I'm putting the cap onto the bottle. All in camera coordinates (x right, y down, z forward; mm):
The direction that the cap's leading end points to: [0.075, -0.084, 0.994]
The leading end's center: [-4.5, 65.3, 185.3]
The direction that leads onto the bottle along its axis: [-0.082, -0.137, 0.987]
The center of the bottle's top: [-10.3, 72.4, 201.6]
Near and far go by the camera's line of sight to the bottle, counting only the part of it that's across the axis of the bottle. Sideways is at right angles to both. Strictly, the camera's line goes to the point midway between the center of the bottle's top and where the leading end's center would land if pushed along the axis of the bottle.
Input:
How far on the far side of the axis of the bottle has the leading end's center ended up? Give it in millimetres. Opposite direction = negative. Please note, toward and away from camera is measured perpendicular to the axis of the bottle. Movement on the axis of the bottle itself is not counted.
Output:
-9
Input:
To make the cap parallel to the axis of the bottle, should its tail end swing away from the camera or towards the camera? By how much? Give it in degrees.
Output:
away, 4°
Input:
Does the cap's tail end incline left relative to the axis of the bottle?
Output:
yes
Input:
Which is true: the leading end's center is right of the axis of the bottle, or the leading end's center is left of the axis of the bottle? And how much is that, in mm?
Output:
right, 5 mm
